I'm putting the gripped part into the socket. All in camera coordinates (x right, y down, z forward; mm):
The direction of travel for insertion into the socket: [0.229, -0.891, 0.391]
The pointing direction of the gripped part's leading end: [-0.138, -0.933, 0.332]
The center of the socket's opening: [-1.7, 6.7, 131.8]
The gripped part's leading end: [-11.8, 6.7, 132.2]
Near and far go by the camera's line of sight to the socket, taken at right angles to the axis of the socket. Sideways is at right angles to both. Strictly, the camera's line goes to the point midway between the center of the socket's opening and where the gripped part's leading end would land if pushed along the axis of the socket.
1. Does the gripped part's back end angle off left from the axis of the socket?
No
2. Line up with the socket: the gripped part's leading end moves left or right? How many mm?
Right, 10 mm
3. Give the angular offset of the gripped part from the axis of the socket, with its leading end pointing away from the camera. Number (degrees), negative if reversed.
-1.3
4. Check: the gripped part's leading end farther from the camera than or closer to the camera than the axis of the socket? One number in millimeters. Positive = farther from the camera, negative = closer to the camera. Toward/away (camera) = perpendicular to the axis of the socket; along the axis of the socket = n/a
2
